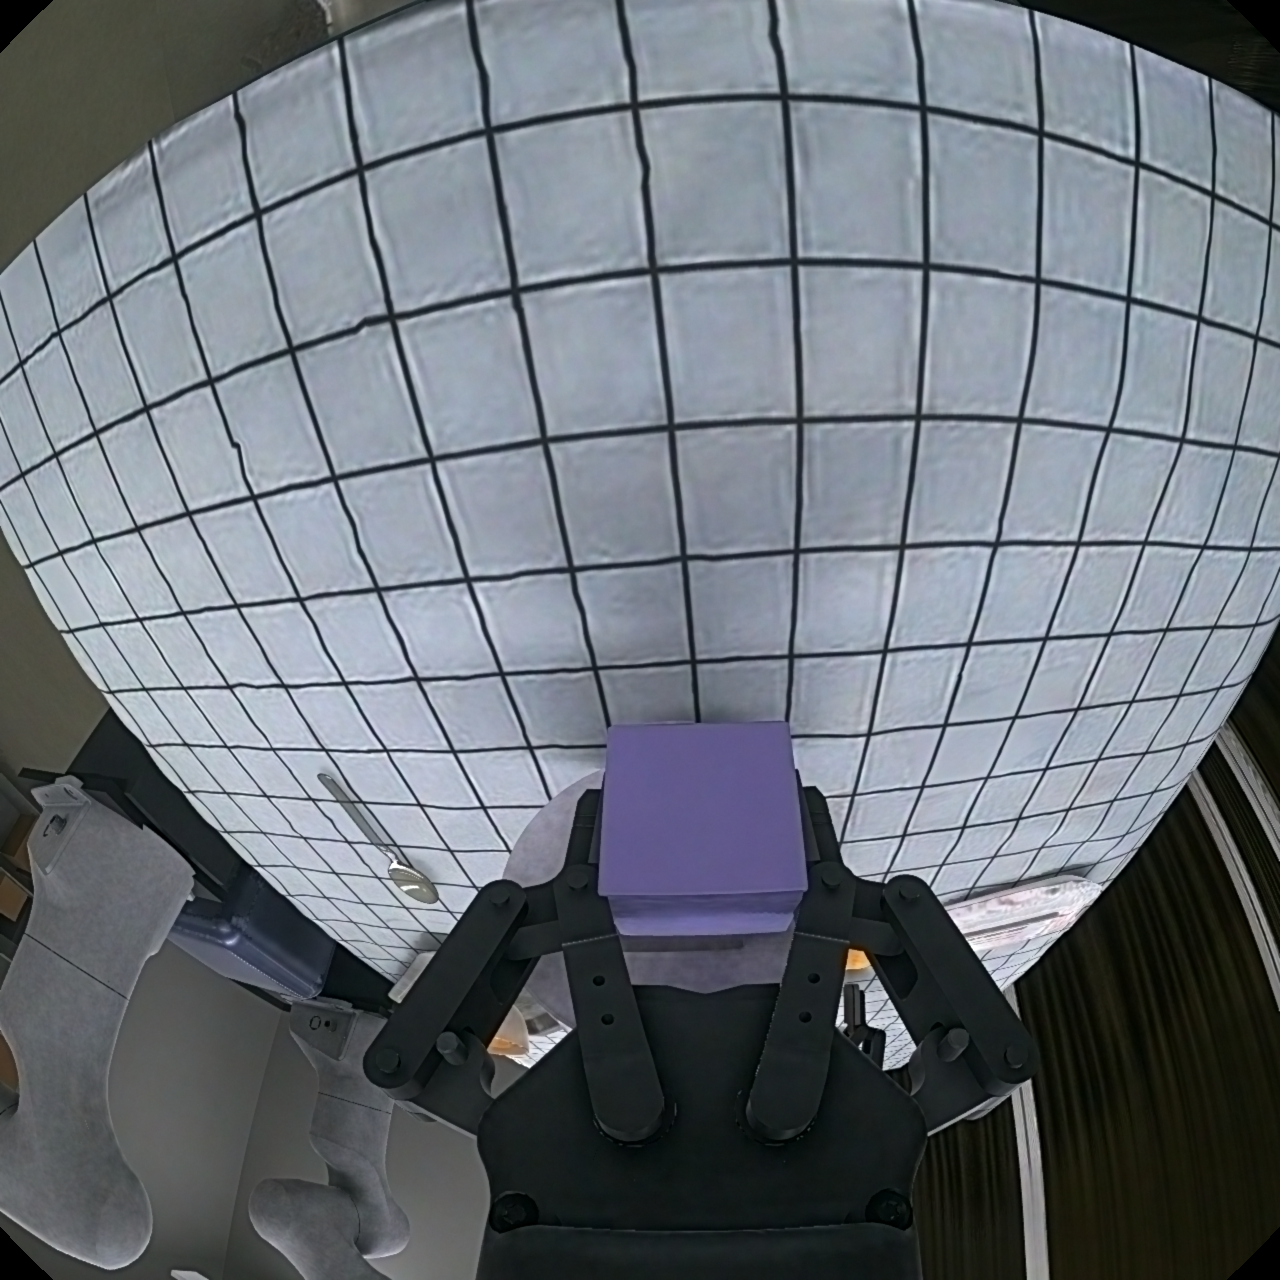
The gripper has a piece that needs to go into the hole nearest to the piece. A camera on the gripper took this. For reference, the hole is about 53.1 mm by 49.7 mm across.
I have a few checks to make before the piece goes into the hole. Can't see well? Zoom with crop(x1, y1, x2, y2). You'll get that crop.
crop(430, 650, 850, 1070)
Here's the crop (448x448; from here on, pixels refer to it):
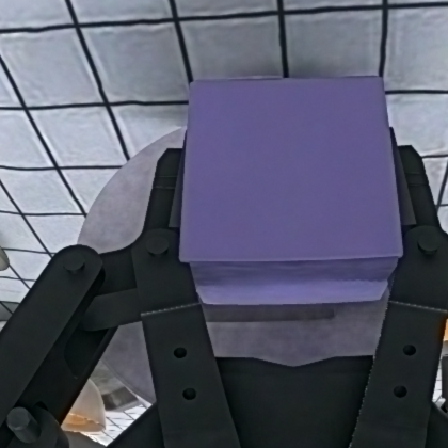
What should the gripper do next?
Swing the piece's tail end 10.5° away from the camera, pivoting on its leading end. Move the piece 13.6 mm left and 1.9 mm away from the camera. Then slide it straight in.
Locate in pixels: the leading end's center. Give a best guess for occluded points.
(290, 229)
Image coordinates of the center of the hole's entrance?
(248, 249)
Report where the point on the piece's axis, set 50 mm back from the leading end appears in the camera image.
(293, 160)
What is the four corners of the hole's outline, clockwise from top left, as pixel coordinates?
(172, 187), (329, 180), (337, 318), (158, 321)
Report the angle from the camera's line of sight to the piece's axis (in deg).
18.6°
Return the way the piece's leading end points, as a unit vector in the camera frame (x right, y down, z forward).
[0.08, 0.64, 0.76]
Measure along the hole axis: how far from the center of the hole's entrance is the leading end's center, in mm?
12.3 mm
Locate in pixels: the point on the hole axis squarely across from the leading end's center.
(244, 231)
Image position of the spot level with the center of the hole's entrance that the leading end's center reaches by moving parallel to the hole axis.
(292, 247)
